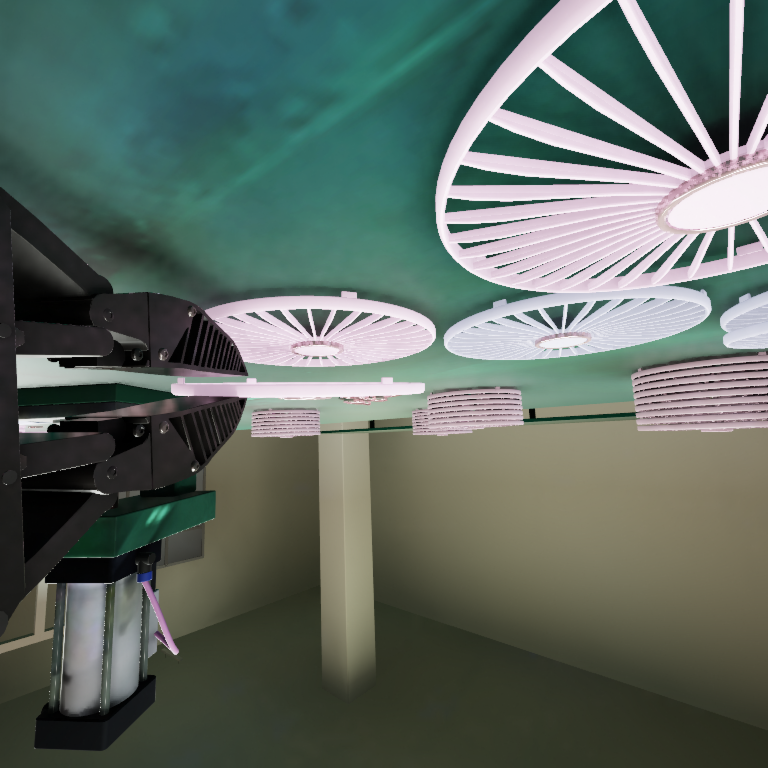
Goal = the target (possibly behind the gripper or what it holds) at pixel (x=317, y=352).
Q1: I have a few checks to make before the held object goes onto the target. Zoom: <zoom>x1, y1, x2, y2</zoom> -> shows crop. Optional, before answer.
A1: <zoom>110, 210, 450, 550</zoom>
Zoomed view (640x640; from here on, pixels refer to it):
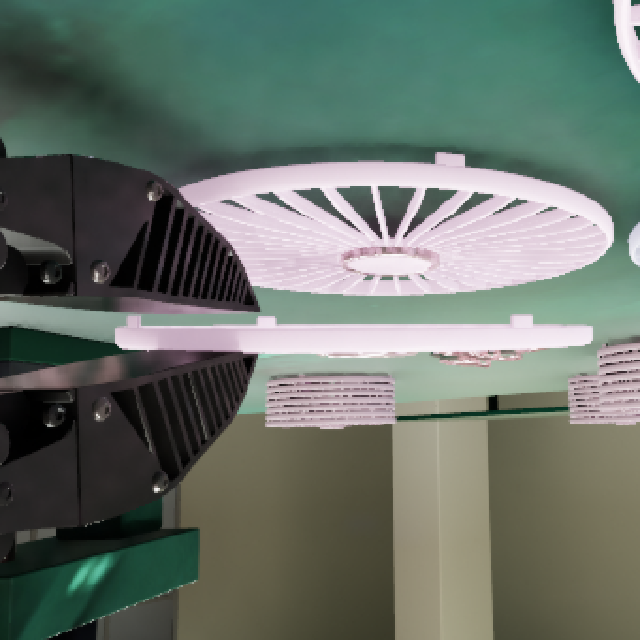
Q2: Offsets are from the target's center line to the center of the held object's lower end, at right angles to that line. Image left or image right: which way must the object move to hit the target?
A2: Image right
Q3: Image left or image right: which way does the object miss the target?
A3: Image left
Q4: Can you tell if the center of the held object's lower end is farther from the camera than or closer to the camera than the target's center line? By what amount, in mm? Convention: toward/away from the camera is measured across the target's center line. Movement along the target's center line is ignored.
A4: Can't tell exactly from this view: somewhere between 4 mm closer and 8 mm farther. A closer look or another angle would help.
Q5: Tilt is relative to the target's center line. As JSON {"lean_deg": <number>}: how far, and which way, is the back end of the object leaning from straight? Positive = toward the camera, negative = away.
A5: {"lean_deg": -8}
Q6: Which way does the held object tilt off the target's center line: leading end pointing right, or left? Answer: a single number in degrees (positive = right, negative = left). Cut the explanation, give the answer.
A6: 1
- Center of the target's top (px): (389, 267)
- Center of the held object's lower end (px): (367, 316)
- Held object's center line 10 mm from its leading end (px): (367, 348)
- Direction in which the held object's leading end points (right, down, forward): [0.00, -1.00, -0.01]
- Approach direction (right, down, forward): [-0.04, -0.99, 0.13]
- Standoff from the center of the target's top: 15 mm
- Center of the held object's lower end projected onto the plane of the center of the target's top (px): (367, 268)
